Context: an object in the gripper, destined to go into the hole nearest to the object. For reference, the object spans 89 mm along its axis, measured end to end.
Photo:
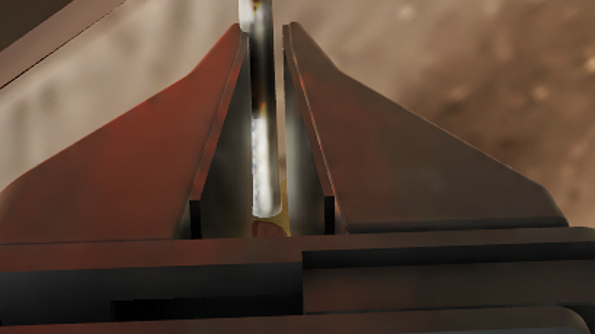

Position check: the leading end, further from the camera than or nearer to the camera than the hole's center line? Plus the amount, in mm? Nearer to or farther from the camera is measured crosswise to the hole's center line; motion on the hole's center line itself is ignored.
5.1 mm further
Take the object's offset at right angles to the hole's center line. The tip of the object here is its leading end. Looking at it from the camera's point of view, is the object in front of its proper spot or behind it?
behind
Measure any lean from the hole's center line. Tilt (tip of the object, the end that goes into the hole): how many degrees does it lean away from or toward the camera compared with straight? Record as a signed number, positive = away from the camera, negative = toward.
-2°
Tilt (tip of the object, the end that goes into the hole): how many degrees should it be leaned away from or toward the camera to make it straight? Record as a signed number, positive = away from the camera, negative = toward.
2°
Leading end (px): (265, 208)
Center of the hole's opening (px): (264, 234)
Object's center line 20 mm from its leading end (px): (261, 103)
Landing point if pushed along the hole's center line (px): (264, 215)
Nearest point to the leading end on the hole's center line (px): (265, 227)
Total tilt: 8°
